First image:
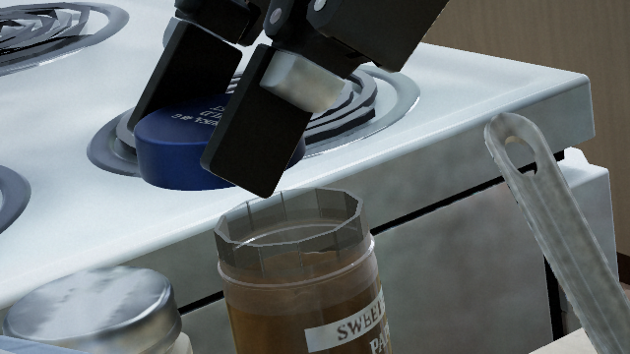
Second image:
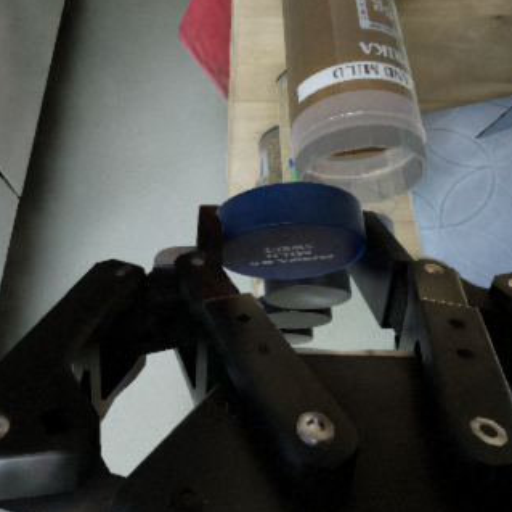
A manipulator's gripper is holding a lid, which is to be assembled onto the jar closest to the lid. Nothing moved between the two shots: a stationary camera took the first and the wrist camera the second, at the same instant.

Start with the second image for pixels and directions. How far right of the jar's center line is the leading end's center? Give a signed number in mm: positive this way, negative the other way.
-25.6
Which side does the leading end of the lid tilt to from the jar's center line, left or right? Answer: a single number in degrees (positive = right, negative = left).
-2
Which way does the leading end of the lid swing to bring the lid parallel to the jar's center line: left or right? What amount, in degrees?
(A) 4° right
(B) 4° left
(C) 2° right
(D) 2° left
C
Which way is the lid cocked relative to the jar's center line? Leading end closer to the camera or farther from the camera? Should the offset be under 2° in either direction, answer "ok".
ok
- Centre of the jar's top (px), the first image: (288, 215)
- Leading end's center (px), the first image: (223, 160)
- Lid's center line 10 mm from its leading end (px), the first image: (217, 127)
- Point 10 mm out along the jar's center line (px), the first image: (282, 181)
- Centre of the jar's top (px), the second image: (360, 178)
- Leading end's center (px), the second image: (286, 217)
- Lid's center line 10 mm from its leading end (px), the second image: (289, 245)
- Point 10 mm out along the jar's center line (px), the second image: (365, 205)
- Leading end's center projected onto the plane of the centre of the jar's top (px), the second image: (284, 184)
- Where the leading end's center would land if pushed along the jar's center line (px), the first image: (231, 200)
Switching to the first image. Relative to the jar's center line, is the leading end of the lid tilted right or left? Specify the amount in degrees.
2° left
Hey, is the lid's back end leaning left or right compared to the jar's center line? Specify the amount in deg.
2° right
